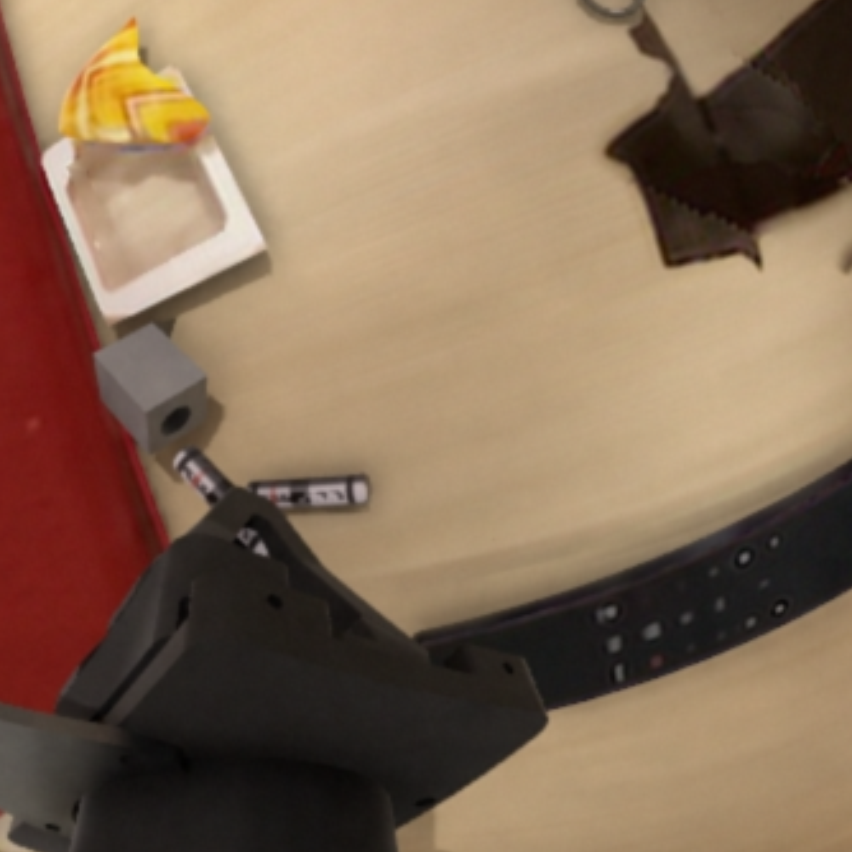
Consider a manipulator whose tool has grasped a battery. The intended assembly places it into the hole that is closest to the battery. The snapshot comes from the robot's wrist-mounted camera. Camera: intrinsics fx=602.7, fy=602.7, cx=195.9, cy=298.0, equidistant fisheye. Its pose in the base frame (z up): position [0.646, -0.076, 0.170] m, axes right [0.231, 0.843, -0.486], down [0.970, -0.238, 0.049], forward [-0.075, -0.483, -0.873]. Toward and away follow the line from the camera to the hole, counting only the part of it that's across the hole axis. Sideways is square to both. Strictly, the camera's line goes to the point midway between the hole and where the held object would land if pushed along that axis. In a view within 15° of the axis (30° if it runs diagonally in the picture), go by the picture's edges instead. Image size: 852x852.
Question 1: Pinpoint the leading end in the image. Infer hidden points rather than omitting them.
(182, 454)

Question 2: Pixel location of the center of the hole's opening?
(176, 420)

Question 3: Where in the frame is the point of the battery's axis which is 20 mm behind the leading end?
(222, 495)

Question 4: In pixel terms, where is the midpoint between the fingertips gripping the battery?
(241, 509)

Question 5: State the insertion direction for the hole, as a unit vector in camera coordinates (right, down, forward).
[-0.62, -0.53, 0.58]

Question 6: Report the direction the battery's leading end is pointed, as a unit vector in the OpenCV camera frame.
[-0.62, -0.53, 0.58]

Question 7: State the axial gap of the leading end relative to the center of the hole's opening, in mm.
9.5 mm

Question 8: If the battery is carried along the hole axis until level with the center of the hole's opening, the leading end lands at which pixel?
(165, 435)

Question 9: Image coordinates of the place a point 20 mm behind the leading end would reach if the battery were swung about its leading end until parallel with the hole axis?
(222, 495)

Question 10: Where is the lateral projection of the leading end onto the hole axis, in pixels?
(193, 439)

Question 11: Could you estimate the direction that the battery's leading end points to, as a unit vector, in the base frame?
[-0.70, -0.68, -0.23]

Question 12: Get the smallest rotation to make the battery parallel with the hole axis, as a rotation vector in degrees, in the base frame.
[0, 0, 0]

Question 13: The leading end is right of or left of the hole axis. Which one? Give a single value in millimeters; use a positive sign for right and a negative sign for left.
-5.9

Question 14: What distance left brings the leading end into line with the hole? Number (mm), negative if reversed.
-5.9

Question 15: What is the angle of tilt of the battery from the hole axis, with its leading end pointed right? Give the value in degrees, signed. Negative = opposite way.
0

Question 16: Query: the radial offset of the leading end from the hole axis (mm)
6.3 mm
